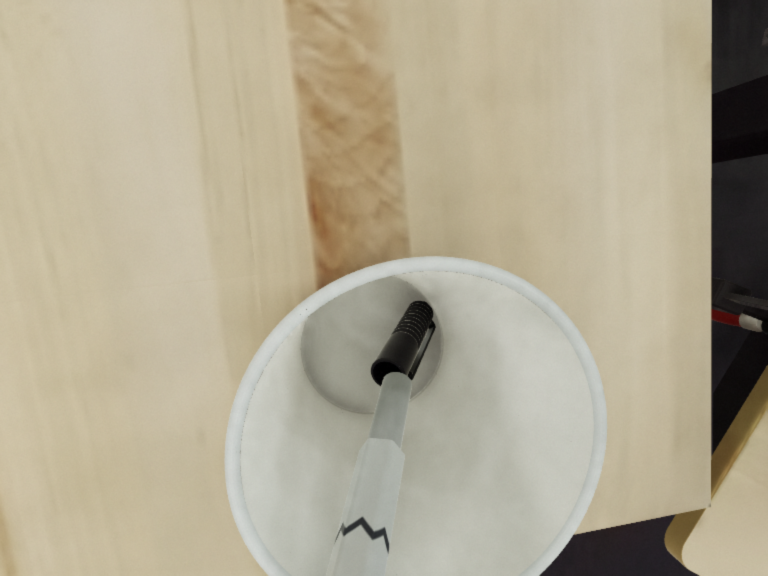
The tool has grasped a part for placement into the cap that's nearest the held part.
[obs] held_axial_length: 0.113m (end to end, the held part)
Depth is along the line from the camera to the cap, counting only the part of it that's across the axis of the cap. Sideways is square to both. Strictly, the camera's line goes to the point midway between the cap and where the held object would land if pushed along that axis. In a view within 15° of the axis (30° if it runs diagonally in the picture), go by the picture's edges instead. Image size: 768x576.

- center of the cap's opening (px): (387, 374)
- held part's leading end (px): (397, 383)
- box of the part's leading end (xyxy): [382, 371, 412, 395]
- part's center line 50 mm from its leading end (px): (362, 540)
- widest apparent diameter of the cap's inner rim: 31 px
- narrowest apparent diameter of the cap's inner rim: 24 px
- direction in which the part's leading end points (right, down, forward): [0.17, -0.48, 0.86]
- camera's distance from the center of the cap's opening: 15.9 cm
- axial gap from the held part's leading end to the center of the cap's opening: 13 mm
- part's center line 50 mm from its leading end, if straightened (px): (329, 524)
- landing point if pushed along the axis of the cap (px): (408, 360)
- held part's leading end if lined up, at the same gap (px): (375, 397)
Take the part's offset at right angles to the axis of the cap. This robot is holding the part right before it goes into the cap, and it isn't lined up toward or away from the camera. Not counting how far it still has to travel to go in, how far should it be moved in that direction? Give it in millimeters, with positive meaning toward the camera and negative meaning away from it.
-9 mm
